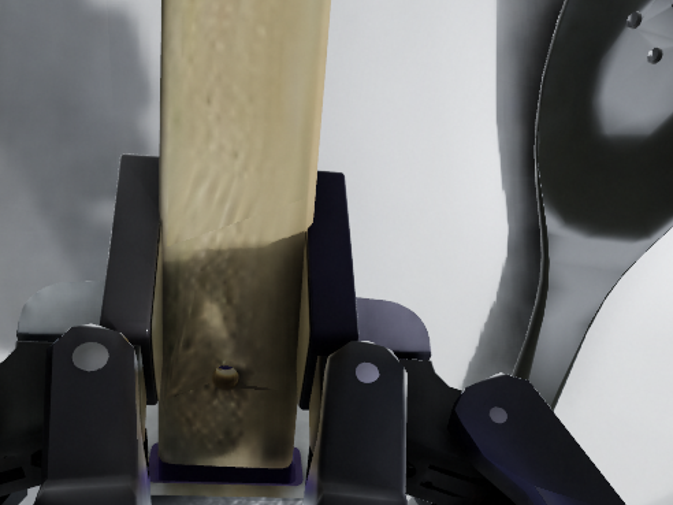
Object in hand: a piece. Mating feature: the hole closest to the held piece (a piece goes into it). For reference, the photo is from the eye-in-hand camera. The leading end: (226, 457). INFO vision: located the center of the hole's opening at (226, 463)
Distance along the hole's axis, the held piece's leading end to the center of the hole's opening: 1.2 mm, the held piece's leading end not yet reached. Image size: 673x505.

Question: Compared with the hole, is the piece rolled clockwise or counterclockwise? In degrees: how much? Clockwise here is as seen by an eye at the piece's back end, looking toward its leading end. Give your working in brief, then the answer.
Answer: Across its leading end, its midline runs from (161, 455) to (289, 459)
Matched to the hole, that would run from (161, 454) to (289, 459)
So it's rolled about 0°
=> 0°

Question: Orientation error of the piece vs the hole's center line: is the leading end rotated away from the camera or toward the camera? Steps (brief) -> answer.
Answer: Leading end at (226, 457)
50 mm back along its center line: (240, 190)
If it were straight, that would be at (238, 200)
The difference has a component of 14.1 px away from the camera
At about 2.01 px/mm, that's 14.1 / 2.01 = 7.0 mm
Its back end leans asin(7.0 / 50) = 8° that way, so its leading end points toward the camera
=> Toward

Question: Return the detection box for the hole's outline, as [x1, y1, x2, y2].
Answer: [153, 443, 296, 484]

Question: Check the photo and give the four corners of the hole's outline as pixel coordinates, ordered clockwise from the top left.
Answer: (158, 443), (293, 448), (296, 484), (153, 480)

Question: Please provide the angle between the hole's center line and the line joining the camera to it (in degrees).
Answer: 52°

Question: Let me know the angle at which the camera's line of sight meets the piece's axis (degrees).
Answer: 61°

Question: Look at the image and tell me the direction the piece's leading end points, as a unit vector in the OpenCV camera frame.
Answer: [-0.11, 0.89, 0.45]

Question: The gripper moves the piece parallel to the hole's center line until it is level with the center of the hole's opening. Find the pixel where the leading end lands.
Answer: (225, 462)

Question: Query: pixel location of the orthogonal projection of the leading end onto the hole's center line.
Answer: (226, 458)
